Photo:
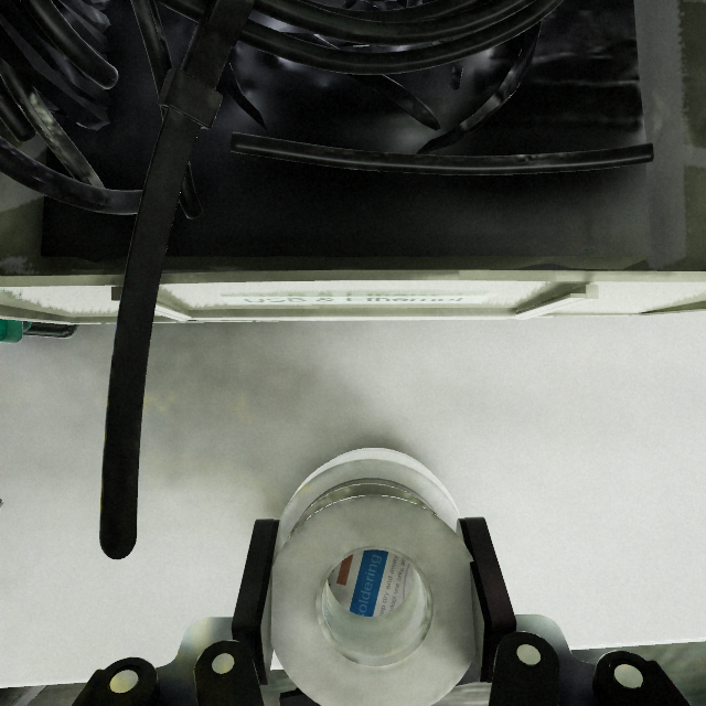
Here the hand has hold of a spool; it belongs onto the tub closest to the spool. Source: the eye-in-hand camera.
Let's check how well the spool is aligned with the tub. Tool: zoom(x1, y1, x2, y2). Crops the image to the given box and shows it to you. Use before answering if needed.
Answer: zoom(190, 306, 590, 706)
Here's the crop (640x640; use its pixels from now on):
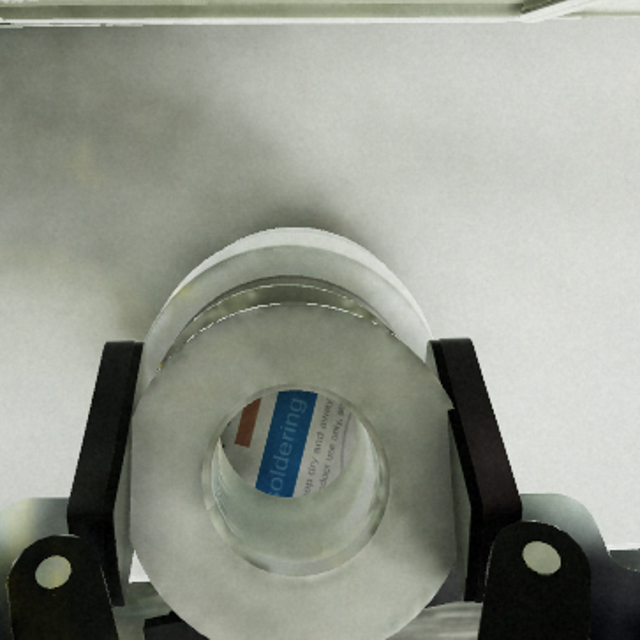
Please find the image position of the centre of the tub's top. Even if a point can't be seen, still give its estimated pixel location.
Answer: (288, 412)
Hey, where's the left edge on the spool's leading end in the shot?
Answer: (146, 438)
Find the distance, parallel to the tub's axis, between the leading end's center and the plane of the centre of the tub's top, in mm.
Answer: 7.7 mm
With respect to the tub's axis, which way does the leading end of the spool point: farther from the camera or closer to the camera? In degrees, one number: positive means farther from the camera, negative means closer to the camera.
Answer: 8
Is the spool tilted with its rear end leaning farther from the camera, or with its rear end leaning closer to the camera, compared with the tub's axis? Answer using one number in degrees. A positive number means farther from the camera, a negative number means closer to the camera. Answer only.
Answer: -8
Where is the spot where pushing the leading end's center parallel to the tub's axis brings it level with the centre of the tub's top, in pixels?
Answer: (286, 412)
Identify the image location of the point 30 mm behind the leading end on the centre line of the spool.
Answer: (291, 462)
